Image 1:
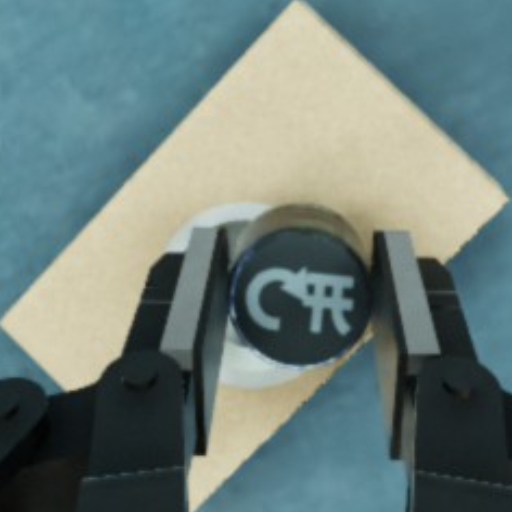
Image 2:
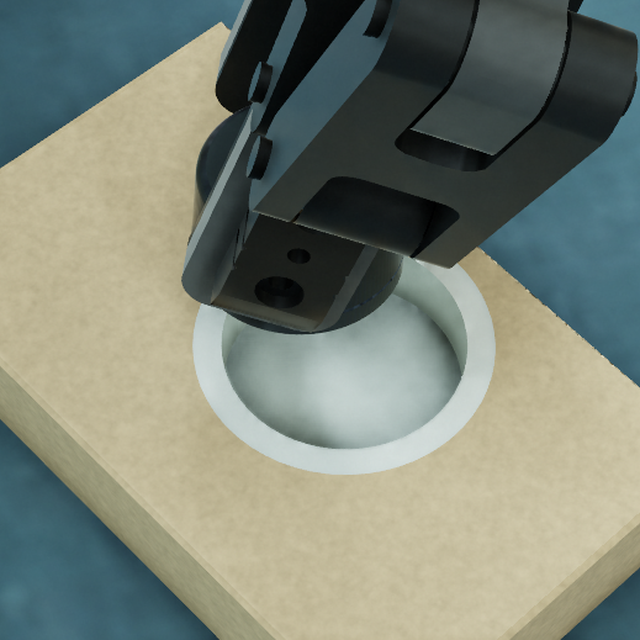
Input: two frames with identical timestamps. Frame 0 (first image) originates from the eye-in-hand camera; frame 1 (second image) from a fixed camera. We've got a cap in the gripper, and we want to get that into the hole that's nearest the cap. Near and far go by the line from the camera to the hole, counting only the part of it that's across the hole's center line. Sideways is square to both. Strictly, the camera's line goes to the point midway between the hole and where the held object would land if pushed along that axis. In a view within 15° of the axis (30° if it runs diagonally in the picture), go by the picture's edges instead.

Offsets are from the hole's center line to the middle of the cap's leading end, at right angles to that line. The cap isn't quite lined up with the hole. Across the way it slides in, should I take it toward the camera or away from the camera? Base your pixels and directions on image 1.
away

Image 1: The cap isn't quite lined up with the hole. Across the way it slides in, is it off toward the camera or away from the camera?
toward

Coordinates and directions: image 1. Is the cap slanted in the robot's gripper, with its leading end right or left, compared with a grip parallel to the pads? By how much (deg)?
1° right

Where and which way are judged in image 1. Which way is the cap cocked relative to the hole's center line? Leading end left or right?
left

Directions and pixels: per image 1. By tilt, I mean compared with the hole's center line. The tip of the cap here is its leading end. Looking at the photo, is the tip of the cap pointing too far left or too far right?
It's pointing too far left.
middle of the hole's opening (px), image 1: [247, 295]
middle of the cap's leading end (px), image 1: [300, 268]
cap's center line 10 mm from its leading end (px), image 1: [300, 284]
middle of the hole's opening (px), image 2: [345, 342]
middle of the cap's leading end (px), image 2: [298, 254]
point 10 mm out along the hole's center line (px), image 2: [347, 304]
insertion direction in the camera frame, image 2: [-0.11, 0.57, 0.82]
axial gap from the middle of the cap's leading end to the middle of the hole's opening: 2.9 mm
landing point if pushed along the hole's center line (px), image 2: [298, 265]
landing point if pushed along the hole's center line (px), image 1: [302, 264]

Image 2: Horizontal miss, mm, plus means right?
-7.1 mm

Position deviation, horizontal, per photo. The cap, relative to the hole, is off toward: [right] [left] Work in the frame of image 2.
Left
